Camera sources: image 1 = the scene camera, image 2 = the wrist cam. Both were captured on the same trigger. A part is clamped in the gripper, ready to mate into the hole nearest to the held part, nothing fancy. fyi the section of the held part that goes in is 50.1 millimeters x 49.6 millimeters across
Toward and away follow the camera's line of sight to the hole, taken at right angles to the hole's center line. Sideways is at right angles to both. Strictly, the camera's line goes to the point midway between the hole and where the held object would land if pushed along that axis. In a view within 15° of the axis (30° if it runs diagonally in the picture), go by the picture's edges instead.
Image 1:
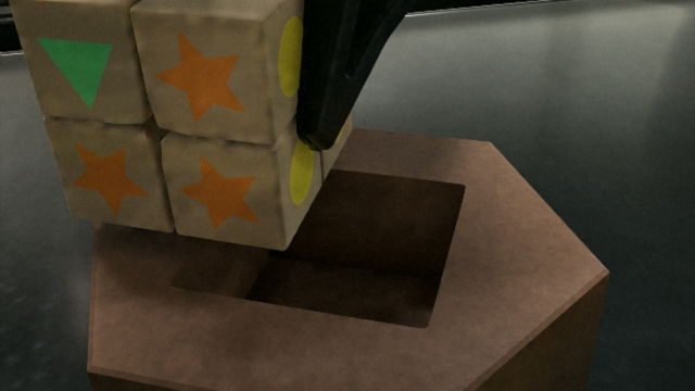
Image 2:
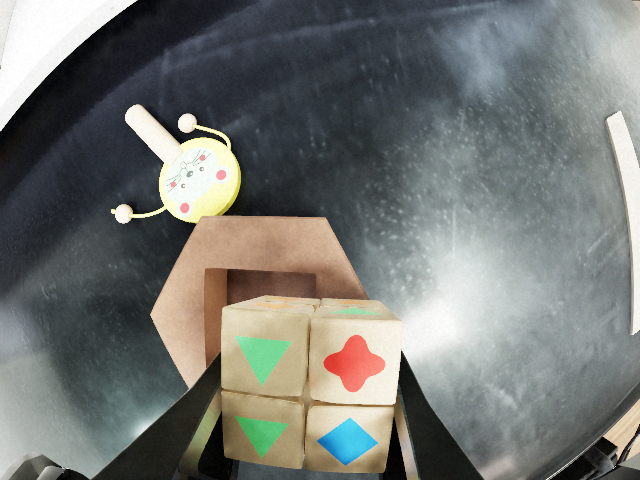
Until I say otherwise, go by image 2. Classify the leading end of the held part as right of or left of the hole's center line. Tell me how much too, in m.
0.0289 m right
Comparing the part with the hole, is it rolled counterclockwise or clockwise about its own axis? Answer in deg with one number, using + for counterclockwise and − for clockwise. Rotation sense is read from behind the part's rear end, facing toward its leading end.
-1
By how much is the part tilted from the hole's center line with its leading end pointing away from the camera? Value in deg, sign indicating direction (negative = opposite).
+2
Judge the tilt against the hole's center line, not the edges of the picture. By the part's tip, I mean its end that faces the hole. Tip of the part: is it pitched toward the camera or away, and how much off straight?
Away, 2°
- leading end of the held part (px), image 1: [222, 175]
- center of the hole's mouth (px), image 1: [330, 230]
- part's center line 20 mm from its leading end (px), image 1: [211, 97]
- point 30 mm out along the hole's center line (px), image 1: [325, 105]
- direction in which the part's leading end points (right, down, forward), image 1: [0.03, 0.83, 0.56]
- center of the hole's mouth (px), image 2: [256, 328]
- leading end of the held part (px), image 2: [318, 354]
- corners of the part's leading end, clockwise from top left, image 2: [264, 293], [380, 300], [370, 407], [261, 399]
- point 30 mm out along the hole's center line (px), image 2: [235, 347]
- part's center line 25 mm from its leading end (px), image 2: [313, 373]
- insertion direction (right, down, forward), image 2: [0.07, 0.05, 1.00]
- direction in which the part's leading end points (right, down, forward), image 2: [0.06, 0.09, 0.99]
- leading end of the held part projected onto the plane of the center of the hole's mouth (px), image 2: [319, 350]
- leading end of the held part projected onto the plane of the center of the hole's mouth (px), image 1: [225, 195]
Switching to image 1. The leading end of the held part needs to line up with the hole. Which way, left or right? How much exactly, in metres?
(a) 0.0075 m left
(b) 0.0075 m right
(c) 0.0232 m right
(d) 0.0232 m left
c
